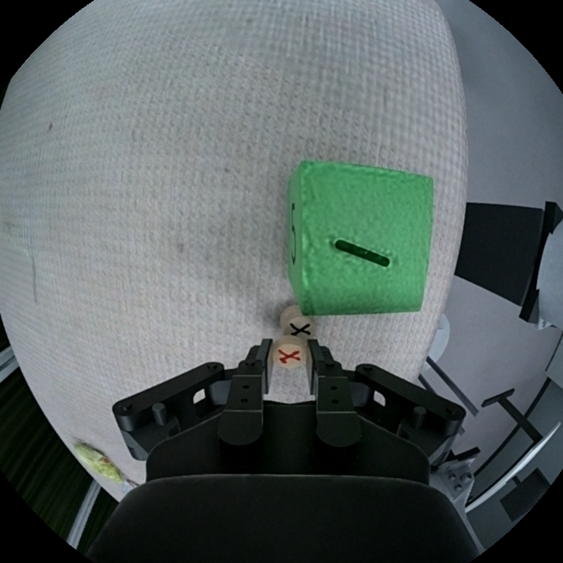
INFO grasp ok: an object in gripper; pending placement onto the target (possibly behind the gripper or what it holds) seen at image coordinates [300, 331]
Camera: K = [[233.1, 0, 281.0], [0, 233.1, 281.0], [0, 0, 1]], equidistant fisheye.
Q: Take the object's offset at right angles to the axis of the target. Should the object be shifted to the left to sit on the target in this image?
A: No
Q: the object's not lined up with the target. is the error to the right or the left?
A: to the left
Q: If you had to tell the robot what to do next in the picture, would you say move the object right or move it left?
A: I'd say move it right.
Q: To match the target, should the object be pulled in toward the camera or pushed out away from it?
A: Pulled in
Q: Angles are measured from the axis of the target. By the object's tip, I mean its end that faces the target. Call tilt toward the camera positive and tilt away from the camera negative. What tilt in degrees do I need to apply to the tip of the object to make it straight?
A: -7°
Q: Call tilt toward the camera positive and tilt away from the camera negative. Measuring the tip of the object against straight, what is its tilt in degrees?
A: +7°
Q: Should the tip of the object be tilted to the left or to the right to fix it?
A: The tip should be tilted to the left.
